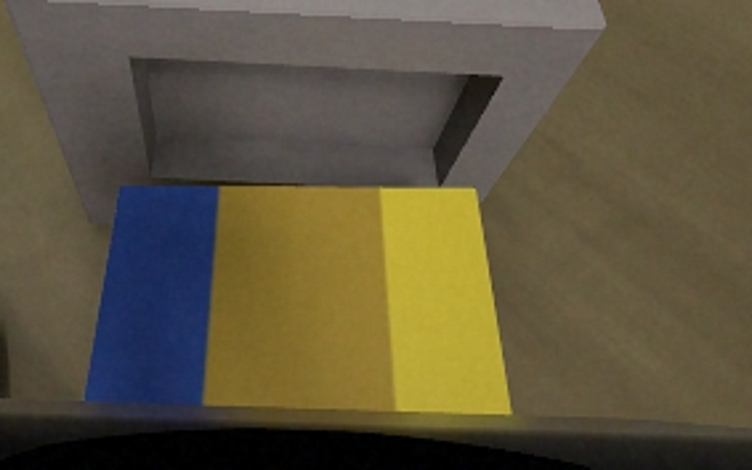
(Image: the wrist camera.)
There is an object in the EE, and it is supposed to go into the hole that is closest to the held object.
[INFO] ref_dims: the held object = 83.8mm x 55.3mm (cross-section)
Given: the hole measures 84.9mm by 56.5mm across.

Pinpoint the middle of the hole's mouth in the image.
(305,133)

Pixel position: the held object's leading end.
(295,232)

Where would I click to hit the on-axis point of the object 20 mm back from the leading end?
(295,306)

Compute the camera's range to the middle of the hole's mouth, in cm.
17.4 cm

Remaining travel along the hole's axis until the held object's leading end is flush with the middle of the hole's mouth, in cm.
1.8 cm

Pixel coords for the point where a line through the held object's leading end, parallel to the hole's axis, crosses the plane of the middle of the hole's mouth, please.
(295,172)

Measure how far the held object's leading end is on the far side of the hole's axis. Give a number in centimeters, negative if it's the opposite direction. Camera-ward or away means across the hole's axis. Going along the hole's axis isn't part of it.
2.1

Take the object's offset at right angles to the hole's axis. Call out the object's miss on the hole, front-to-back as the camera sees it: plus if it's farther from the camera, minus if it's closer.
+21 mm

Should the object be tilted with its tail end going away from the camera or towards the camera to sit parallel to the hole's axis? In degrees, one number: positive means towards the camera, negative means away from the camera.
1

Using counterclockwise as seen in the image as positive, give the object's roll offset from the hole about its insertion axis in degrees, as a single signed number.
6

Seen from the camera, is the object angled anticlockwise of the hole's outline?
Yes

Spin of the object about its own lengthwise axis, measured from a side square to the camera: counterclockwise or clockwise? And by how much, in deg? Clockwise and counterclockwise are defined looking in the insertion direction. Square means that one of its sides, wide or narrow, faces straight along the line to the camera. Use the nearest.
1° counterclockwise
